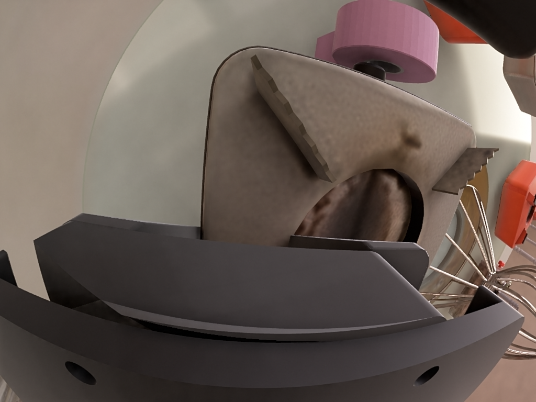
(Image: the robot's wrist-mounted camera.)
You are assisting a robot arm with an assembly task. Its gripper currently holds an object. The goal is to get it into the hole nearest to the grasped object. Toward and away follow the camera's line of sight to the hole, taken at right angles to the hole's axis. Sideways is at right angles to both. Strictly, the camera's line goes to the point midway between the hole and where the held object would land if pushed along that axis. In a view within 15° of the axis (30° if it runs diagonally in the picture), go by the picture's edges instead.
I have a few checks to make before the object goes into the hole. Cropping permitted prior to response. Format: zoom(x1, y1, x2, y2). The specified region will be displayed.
zoom(290, 20, 480, 210)
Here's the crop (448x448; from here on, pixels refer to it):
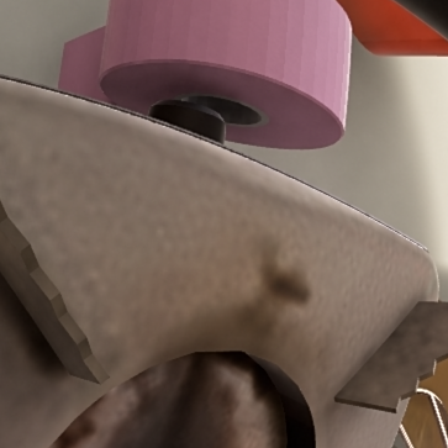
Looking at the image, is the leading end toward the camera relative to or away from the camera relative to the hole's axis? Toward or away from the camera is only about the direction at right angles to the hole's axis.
toward
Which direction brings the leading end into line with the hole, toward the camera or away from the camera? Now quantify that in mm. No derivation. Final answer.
away, 8.7 mm
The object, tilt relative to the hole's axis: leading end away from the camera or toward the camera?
toward
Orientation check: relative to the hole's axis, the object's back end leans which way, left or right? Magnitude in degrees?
left, 1°
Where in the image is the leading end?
x=188, y=109
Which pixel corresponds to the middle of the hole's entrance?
x=220, y=110
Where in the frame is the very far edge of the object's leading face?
x=188, y=116
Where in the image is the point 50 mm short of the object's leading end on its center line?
x=152, y=295
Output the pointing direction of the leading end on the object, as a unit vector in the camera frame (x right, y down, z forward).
[0.15, -0.91, -0.39]
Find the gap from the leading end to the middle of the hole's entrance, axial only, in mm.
4.0 mm
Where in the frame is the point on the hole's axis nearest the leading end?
x=218, y=124
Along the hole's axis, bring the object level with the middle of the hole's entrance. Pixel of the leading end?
x=190, y=94
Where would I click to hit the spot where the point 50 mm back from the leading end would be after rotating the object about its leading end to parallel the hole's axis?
x=156, y=296
